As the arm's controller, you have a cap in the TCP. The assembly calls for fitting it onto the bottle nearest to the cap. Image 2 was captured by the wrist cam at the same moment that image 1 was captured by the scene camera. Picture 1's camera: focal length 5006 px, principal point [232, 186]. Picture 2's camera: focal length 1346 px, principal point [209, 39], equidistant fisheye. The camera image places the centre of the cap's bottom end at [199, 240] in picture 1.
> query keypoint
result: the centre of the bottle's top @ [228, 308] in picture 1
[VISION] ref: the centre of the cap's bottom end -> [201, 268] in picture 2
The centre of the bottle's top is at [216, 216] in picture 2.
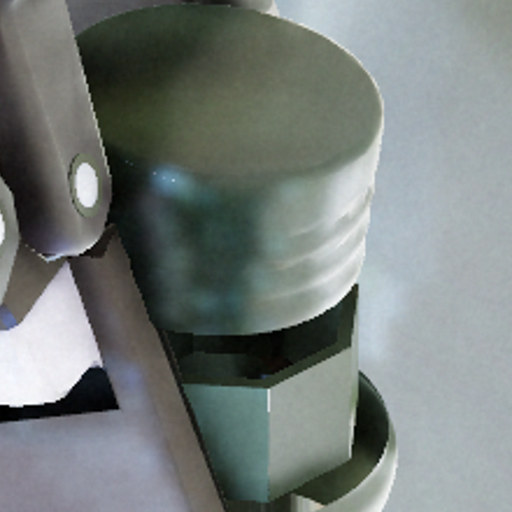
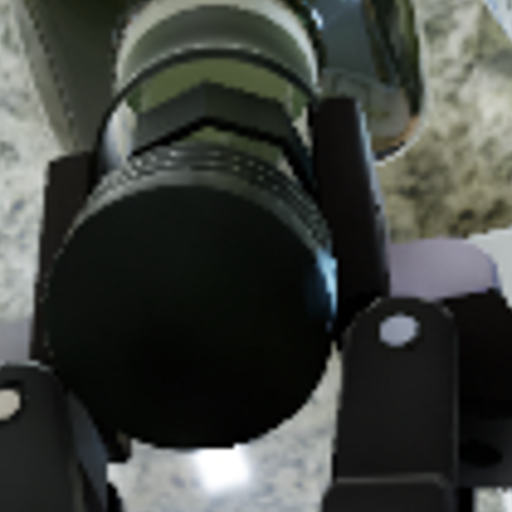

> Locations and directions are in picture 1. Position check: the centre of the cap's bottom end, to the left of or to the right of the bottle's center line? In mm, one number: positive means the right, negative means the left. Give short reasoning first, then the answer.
Leading end at [199, 240], bottle at [228, 308]
Gap along the axis ≈ 5.1 mm
Pushed straight on, it lands at [199, 284]
Its miss has a component of 28.4 px to the left
Scale that way ≈ 10.6 px/mm
Offset = 28.4 / 10.6 = 2.7 mm
So: -2.7

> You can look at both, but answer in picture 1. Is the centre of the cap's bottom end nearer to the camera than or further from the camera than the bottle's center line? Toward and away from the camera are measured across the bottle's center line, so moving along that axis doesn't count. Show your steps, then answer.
Picture 1: leading end at [199, 240], bottle at [228, 308]
Picture 2: leading end at [201, 268], bottle at [216, 216]
Let g be the gap along the axis, d the offset away from picture 1's camera, and s the offset to the right in picture 1
s ≈ -2.7 mm
In picture 1 it looks 6.4 mm out along the axis: 0.8 g + 0.59 d = 6.4
In picture 2 it looks -1.7 mm across the axis (right is positive): -0.83 d - 0.56 s = -1.7
Solving: g = 5.1 mm, d = 3.9 mm
So: further

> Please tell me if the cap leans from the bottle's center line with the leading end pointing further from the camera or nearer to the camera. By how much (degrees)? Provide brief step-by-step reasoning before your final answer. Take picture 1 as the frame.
Leading end at [199, 240]
10 mm back along its center line: [209, 152]
If it were straight, that would be at [198, 153]
The difference has a component of 1.7 px further from the camera
At about 6.11 px/mm, that's 1.7 / 6.11 = 0.3 mm
Its rear end leans asin(0.3 / 10) = 2° that way, so its leading end points nearer to the camera
So: 2° nearer

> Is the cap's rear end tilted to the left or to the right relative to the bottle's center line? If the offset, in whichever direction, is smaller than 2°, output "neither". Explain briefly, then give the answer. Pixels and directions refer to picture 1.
Leading end at [199, 240]
10 mm back along its center line: [209, 152]
If it were straight, that would be at [198, 153]
The difference has a component of 11.8 px to the right
At about 10.76 px/mm, that's 11.8 / 10.76 = 1.1 mm
Its rear end leans asin(1.1 / 10) = 6° that way, so its leading end points to the left
So: right
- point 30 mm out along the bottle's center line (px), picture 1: [226, 42]
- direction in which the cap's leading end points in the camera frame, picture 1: [-0.11, 0.83, 0.55]
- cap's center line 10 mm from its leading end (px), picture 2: [193, 301]
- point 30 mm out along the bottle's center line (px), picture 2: [216, 337]
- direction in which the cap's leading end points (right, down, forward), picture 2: [0.09, -0.20, 0.98]
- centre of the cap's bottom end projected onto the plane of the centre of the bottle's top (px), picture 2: [202, 250]

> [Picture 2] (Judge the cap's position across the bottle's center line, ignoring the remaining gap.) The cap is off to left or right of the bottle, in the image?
Left

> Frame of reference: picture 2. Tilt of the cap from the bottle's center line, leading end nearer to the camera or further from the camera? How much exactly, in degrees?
4° further

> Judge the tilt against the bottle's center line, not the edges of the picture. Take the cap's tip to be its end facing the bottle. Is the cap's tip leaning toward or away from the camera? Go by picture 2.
It's leaning away from the camera.
